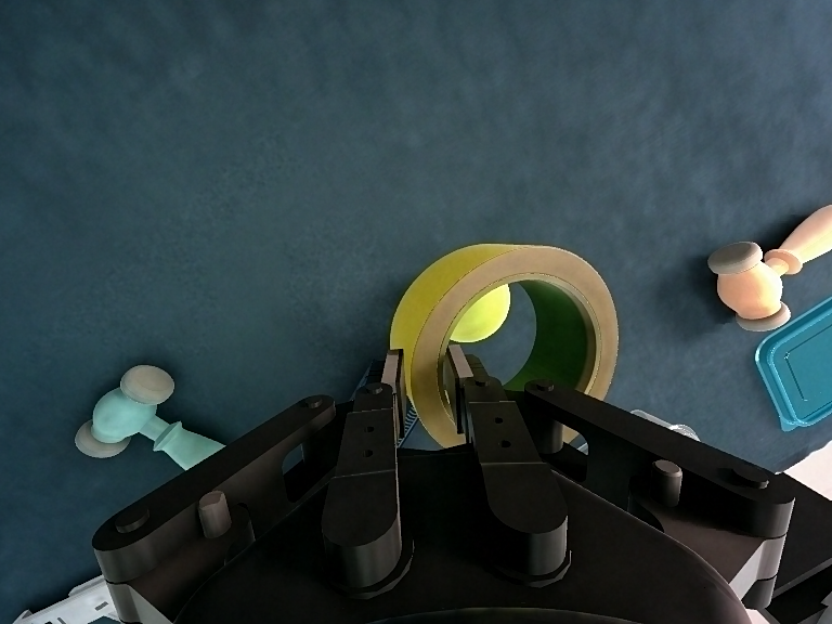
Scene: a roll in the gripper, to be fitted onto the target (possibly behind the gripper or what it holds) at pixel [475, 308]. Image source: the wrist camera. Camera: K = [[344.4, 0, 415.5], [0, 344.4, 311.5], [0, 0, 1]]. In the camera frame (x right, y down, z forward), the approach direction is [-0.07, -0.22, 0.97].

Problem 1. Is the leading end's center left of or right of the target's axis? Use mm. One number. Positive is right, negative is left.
-5.8
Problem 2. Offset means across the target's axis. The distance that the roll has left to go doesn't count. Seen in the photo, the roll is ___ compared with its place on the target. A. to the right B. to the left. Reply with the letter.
B
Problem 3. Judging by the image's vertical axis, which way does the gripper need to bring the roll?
Up
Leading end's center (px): (478, 334)
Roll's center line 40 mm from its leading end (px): (513, 356)
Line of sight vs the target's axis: 18 deg
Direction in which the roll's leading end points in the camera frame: [-0.24, -0.20, 0.95]
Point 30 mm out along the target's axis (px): (488, 318)
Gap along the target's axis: 31.2 mm
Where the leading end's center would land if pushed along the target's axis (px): (466, 321)
